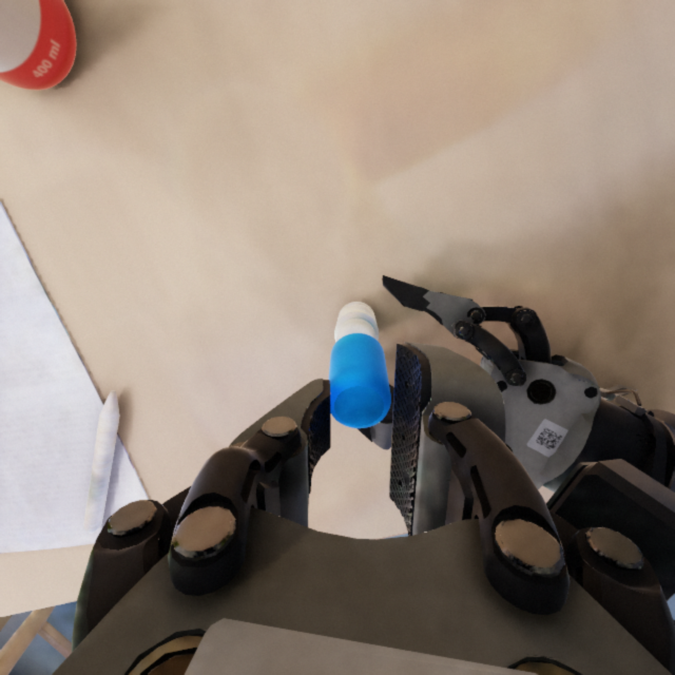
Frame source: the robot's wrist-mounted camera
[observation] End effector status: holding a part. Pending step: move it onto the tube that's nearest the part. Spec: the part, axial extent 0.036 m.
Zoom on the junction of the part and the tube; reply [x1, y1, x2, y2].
[270, 270, 430, 430]
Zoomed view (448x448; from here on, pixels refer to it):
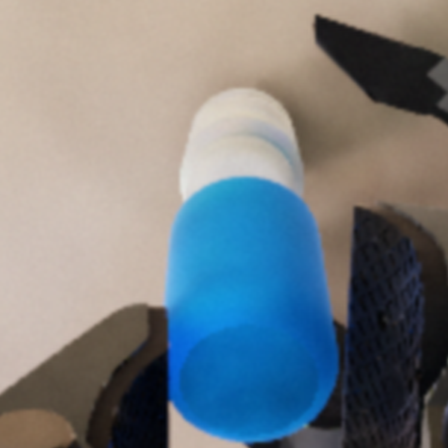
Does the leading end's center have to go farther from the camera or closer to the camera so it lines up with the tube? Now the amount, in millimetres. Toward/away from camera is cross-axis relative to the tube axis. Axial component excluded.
Farther, 0.6 mm
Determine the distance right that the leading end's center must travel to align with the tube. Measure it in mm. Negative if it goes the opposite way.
-0.3
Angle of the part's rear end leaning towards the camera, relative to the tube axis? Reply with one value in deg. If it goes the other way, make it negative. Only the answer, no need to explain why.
-12.4
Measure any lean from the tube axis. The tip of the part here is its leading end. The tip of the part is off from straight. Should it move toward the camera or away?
away
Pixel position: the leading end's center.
[244, 242]
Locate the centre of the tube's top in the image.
[242, 203]
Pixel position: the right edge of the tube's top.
[300, 203]
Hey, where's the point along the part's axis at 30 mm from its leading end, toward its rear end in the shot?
[247, 353]
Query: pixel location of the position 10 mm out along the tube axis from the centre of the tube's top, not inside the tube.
[242, 218]
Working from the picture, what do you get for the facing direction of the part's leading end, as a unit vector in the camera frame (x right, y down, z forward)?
[0.04, -0.46, 0.89]
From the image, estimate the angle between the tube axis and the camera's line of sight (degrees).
15.7°
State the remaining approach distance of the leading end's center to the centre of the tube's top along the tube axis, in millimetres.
25.4 mm
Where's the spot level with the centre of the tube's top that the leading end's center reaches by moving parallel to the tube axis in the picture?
[243, 200]
